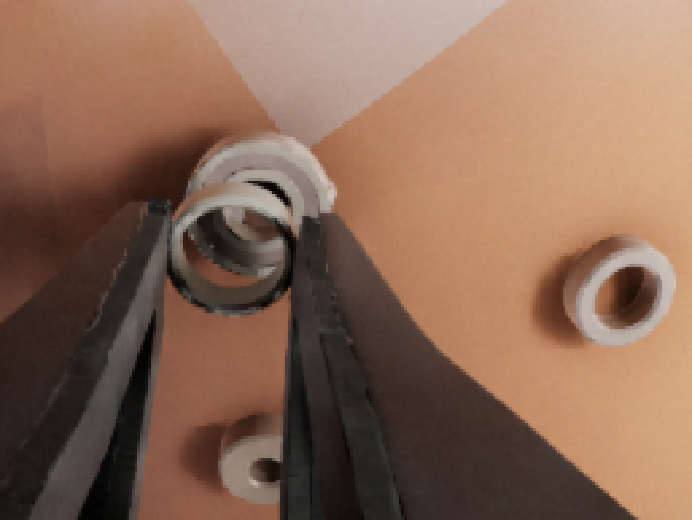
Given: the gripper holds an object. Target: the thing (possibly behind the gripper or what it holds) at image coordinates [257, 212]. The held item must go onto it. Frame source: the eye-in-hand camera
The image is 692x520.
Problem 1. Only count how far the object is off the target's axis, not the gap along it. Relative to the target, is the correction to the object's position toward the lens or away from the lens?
Toward the lens
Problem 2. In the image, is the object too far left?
Yes
